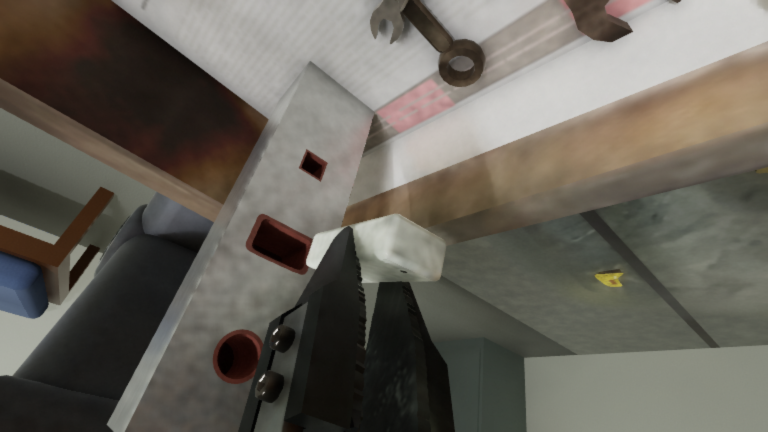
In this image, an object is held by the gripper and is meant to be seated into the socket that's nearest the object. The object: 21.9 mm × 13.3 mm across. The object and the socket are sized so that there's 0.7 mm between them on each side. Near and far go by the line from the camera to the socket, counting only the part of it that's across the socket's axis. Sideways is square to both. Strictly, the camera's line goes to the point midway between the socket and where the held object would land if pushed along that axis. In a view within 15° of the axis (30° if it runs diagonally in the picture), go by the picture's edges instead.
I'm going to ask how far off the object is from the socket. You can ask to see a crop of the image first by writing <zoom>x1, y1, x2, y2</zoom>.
<zoom>210, 70, 510, 370</zoom>
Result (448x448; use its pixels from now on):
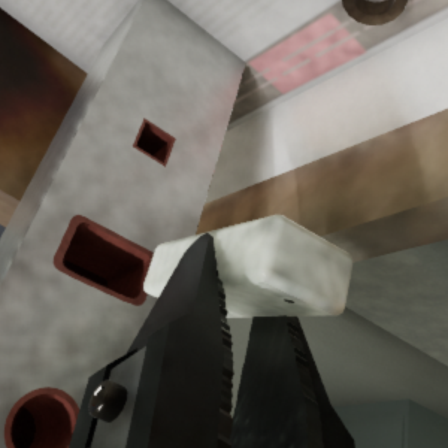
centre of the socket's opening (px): [108, 261]
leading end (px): [183, 282]
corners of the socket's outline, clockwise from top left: [80, 219], [152, 256], [136, 301], [59, 266]
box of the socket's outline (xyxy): [59, 219, 152, 301]
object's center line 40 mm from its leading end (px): [287, 269]
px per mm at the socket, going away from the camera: 3.3
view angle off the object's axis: 30°
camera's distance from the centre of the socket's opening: 15.3 cm
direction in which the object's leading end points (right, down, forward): [-0.62, 0.16, 0.77]
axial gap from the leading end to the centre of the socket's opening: 21.2 mm
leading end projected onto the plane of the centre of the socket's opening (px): [143, 300]
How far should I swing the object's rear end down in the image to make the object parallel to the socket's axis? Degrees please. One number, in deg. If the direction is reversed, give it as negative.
-8
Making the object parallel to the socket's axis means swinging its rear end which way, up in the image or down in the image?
up
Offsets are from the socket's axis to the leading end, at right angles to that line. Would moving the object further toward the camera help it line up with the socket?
Yes
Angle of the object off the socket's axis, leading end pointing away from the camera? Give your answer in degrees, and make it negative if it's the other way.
7
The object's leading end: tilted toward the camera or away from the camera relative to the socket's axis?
away
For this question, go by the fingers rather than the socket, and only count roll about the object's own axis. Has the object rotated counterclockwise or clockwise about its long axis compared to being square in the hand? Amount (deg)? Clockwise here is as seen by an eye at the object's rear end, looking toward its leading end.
counterclockwise, 10°
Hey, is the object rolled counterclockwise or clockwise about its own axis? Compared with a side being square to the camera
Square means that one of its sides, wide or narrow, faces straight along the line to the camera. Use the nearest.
clockwise
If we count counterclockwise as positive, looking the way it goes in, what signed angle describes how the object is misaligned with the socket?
4°
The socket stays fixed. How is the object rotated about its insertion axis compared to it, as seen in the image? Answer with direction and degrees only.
counterclockwise 4 degrees
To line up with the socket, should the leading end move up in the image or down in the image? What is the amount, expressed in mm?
up, 14.3 mm
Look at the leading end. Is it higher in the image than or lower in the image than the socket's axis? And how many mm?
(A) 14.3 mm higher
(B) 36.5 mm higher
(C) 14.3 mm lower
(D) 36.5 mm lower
C
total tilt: 11°
